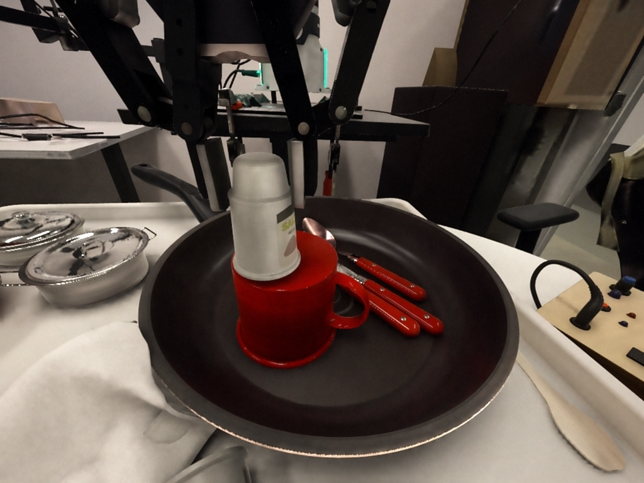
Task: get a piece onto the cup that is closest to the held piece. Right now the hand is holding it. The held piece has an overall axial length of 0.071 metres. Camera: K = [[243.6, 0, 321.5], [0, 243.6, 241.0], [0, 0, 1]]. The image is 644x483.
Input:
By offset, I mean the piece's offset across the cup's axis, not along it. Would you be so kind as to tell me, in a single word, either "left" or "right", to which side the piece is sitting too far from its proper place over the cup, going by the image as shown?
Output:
left

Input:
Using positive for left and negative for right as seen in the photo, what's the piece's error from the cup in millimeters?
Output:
+13.6 mm

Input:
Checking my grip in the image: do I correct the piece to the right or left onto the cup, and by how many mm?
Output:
Right, 13.6 mm

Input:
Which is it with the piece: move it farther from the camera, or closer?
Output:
Move it farther from the camera, 11.9 mm.
